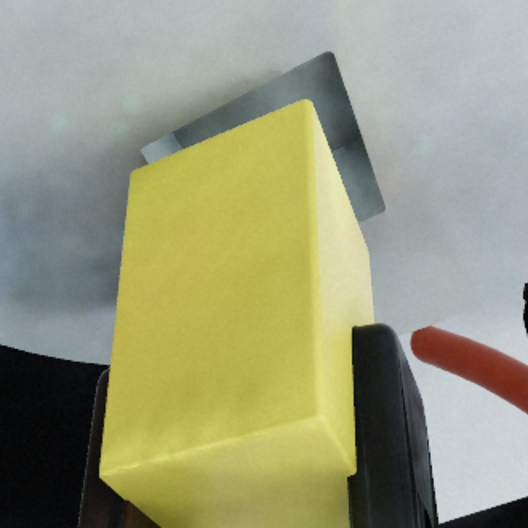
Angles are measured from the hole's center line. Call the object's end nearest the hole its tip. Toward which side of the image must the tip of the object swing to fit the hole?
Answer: Left

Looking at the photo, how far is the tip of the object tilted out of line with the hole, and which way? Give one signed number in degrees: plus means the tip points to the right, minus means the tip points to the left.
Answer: 6°

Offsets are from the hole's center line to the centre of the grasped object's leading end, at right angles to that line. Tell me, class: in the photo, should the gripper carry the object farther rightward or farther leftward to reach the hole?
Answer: It should carry it farther rightward.

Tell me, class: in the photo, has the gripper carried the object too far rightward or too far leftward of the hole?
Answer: It has carried it too far leftward.

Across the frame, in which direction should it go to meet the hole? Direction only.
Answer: right
